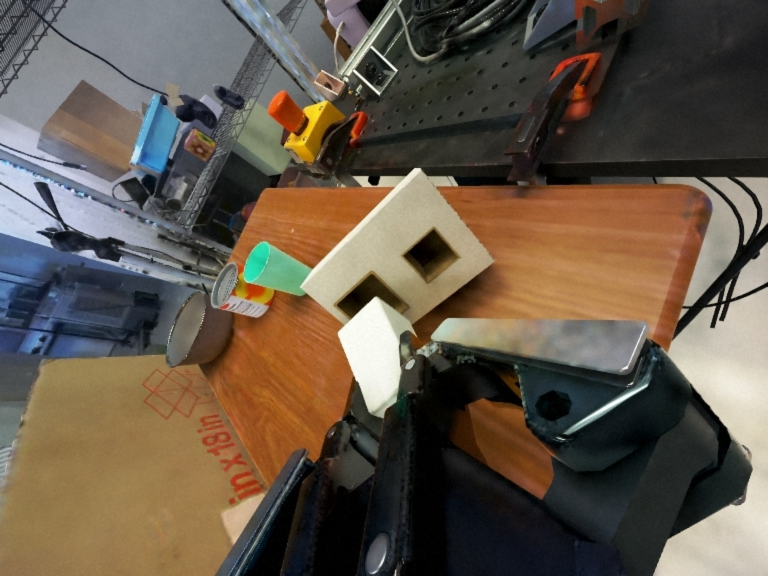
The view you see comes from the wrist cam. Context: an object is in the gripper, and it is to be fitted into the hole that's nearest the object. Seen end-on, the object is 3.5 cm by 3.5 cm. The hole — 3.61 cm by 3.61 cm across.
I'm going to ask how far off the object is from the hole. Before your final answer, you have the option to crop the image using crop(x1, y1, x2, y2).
crop(290, 250, 470, 430)
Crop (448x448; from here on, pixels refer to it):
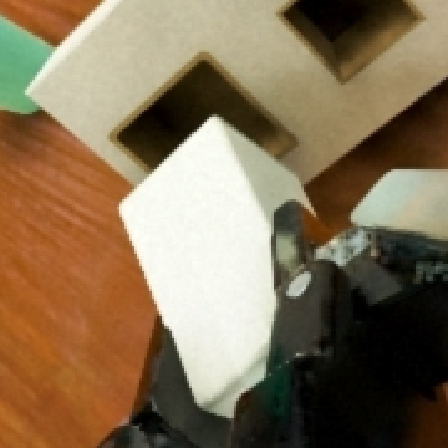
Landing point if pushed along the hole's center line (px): (213, 150)
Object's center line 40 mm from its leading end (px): (264, 310)
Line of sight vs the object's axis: 45.1°
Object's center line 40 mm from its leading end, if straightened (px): (200, 296)
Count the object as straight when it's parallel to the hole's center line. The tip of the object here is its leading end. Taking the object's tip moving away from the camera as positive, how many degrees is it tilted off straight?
-7.5°
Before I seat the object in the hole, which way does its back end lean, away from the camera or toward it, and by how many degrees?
Away from the camera, by 7.5 degrees.
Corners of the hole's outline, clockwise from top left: (114, 137), (203, 57), (291, 142), (202, 213)
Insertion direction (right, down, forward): [0.01, -0.42, 0.91]
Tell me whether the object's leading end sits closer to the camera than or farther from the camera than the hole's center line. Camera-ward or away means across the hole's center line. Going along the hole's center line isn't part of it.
Farther
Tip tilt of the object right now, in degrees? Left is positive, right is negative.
+20.3°
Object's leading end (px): (209, 188)
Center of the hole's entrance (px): (203, 140)
